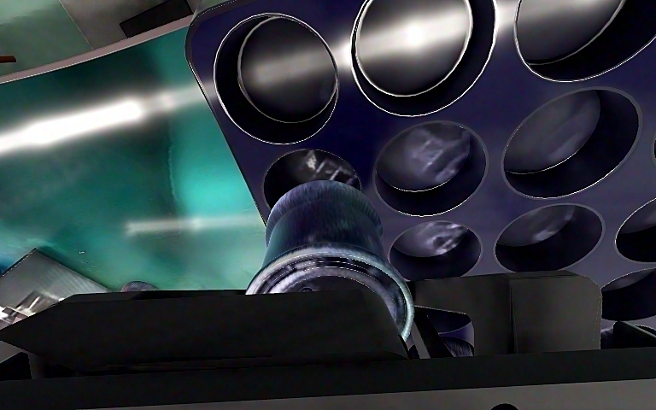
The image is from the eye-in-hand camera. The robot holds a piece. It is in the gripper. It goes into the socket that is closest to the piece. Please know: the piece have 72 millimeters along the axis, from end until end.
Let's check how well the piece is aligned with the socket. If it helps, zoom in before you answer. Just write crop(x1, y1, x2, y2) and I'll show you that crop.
crop(200, 130, 460, 390)
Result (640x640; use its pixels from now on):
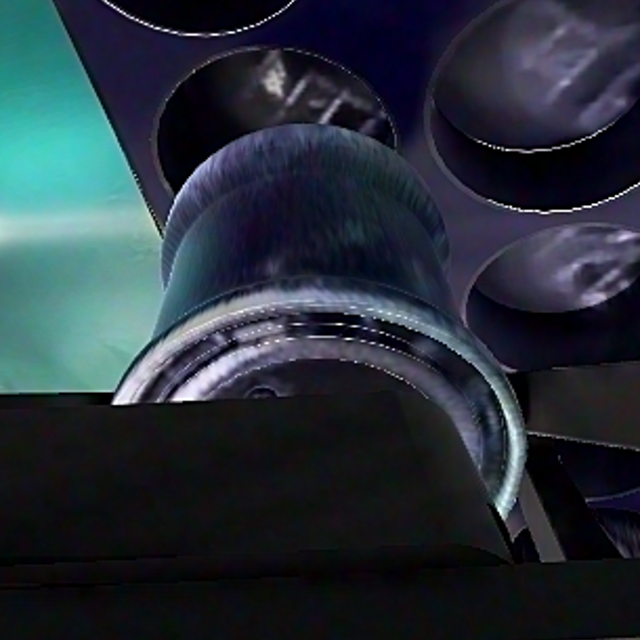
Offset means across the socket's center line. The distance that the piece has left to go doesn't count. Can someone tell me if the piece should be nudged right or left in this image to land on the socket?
It should be nudged left.
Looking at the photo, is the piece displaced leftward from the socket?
No
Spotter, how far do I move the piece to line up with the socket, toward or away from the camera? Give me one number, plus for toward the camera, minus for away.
-3 mm
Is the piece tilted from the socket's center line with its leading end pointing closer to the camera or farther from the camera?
farther
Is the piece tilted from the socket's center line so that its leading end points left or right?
left
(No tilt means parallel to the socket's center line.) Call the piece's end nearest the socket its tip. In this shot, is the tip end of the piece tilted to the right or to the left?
It's tilted to the left.
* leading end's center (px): [305, 249]
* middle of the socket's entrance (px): [275, 158]
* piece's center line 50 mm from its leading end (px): [310, 385]
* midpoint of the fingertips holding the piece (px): [312, 418]
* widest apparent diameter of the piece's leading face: 276 px
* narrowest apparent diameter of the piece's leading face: 235 px
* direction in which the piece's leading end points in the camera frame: [-0.03, -0.45, 0.89]
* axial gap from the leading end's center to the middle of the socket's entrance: 42 mm
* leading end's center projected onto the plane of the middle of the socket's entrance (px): [319, 159]
